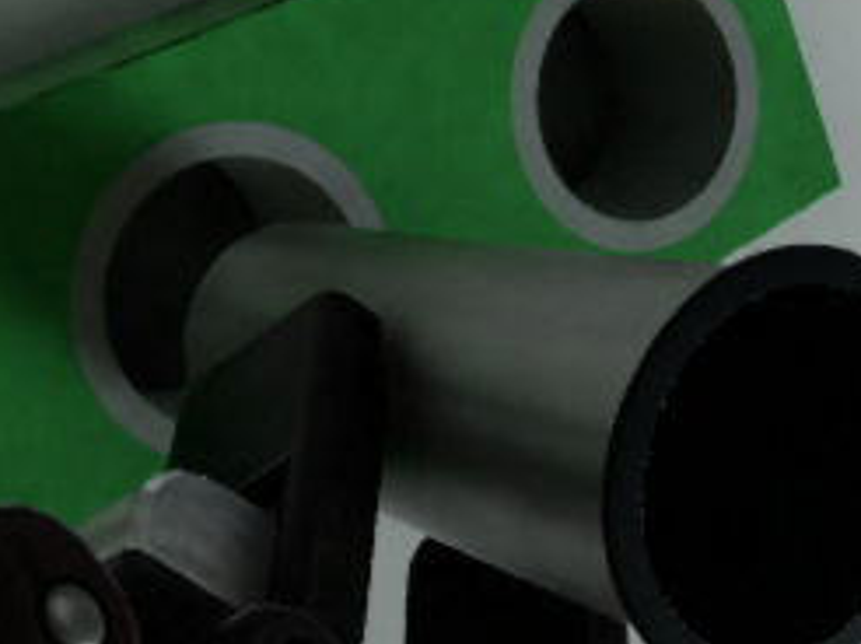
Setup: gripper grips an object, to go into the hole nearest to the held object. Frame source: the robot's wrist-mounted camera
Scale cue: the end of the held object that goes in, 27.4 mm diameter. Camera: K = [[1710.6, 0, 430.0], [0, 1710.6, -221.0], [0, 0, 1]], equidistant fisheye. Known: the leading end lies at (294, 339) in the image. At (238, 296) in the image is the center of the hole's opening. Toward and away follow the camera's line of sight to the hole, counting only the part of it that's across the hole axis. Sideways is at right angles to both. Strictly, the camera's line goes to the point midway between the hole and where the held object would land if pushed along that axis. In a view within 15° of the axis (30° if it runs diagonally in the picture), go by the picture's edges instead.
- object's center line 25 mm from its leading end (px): (404, 371)
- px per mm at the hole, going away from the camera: 8.2
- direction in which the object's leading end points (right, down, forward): [-0.50, 0.16, 0.85]
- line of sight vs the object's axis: 26°
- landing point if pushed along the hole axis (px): (278, 334)
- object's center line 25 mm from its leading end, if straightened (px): (403, 372)
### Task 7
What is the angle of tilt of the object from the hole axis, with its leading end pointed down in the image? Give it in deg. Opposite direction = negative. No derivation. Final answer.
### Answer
0
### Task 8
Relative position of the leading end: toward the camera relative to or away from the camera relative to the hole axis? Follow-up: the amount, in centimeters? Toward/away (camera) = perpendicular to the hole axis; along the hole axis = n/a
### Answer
0.61 cm away
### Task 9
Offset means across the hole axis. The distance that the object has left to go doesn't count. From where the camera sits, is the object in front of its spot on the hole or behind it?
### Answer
behind
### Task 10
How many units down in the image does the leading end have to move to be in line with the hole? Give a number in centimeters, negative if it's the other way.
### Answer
-0.28
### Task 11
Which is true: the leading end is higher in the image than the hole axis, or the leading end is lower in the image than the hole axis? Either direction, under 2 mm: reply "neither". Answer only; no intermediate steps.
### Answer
lower
